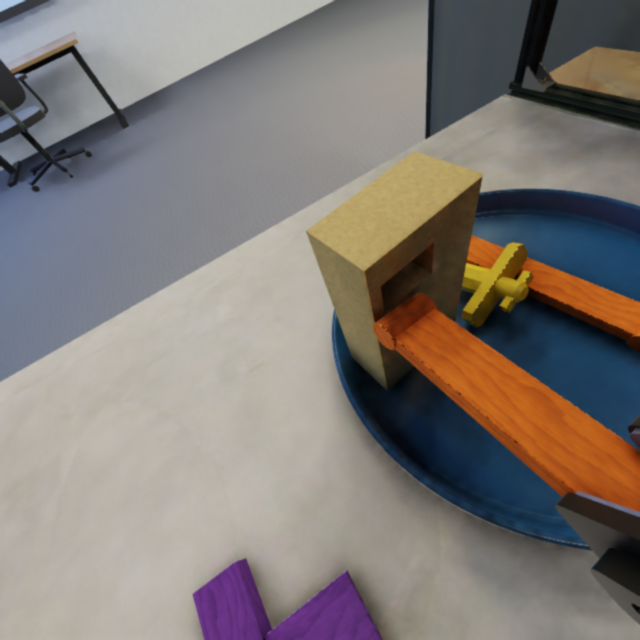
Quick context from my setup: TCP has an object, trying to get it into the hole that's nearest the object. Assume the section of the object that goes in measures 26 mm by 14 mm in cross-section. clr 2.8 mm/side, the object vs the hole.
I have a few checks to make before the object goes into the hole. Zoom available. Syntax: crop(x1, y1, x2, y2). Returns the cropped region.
crop(260, 160, 620, 520)
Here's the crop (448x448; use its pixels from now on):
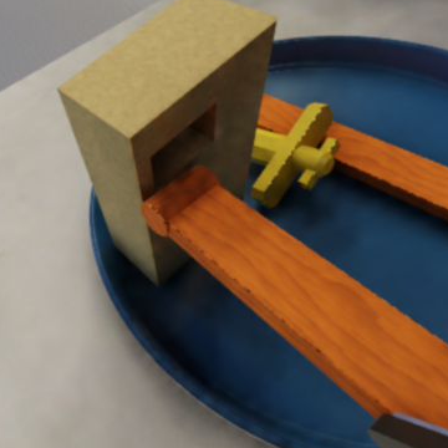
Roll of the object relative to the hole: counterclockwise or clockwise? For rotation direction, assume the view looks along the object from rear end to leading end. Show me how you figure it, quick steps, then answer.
Across its leading end, its midline runs from (140,208) to (192,171)
Matched to the hole, that would run from (140,210) to (192,168)
So it's rolled about 6° clockwise
Answer: clockwise
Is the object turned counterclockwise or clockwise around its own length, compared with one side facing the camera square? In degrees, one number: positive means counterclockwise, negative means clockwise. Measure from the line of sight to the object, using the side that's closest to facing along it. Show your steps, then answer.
Across its leading end, its midline runs from (140,208) to (192,171)
Square to the camera, that would run from (144,216) to (190,161)
So it's rolled about 30° clockwise
Answer: -30
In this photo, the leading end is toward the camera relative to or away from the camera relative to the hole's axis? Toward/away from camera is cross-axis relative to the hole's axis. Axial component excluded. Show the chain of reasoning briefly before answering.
Leading end at (166,189), hole at (184,148)
Gap along the axis ≈ 2.2 mm
Pushed straight in, it lands at (162,186)
Its miss has a component of 4.9 px away from the camera
Scale that way ≈ 1.24 px/mm
Offset = 4.9 / 1.24 = 4.0 mm
Answer: away
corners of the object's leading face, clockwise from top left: (139,201), (193,163), (191,178), (140,215)
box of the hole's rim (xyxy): [150, 102, 216, 190]
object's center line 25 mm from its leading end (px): (220,231)
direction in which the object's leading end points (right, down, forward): [-0.56, -0.57, 0.60]
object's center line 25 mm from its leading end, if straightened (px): (222,230)
